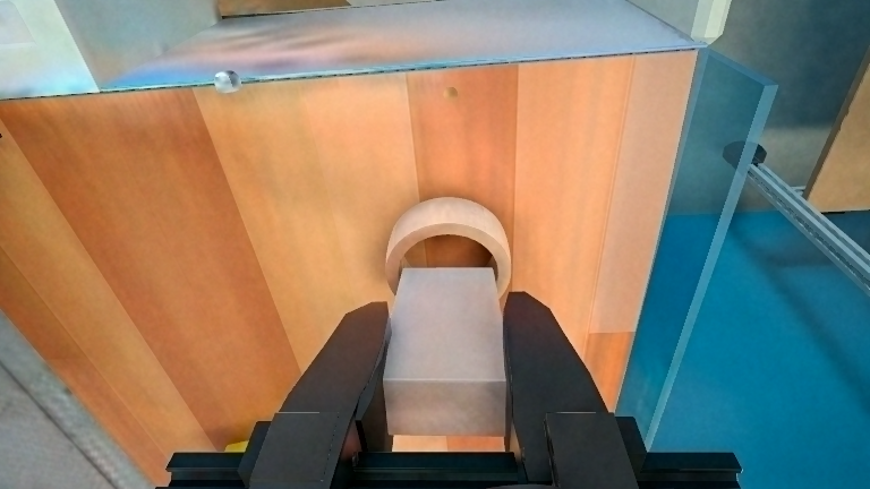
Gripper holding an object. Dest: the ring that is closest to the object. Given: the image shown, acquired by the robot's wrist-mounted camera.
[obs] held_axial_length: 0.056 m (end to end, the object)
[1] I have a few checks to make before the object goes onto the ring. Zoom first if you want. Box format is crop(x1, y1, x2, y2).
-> crop(290, 99, 680, 489)
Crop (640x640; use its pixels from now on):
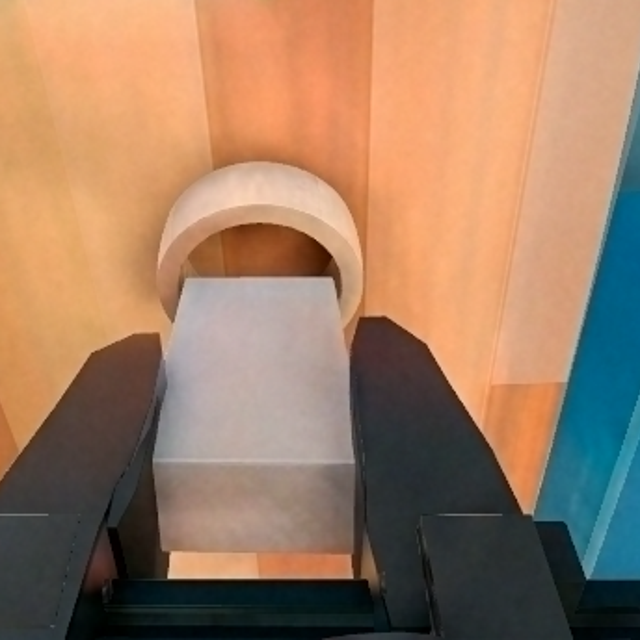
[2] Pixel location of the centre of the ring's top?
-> (259, 290)
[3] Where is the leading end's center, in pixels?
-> (259, 345)
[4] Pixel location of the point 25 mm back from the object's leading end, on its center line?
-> (257, 418)
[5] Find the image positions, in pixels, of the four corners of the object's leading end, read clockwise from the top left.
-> (185, 276), (333, 276), (330, 409), (191, 408)
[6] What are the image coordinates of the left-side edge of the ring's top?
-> (156, 290)
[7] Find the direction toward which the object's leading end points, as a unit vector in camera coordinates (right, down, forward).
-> [0.04, -0.36, 0.93]
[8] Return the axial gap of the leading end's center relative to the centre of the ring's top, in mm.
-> 4
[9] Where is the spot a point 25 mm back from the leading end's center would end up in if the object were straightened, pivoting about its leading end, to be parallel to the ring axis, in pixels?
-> (260, 448)
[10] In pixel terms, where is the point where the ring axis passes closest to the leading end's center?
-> (259, 304)
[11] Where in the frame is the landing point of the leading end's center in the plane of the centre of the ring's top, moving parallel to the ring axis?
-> (259, 329)
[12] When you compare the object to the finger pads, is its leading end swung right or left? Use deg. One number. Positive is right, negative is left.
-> 0
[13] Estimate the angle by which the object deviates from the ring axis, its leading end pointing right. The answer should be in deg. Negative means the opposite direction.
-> 1
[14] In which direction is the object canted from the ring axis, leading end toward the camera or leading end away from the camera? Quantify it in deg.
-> 16° away
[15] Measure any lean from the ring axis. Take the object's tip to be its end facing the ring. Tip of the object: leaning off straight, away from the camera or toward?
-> Away
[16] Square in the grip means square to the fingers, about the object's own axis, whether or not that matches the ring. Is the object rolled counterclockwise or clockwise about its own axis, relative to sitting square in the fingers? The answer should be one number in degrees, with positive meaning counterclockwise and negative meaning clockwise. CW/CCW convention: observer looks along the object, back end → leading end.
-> -1
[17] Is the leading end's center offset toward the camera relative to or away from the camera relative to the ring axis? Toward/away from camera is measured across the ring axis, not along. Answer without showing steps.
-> away
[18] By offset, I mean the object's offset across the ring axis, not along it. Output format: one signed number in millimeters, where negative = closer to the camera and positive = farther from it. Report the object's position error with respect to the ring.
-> 11
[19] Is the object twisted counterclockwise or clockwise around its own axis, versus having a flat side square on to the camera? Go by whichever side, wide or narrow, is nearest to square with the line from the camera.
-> counterclockwise
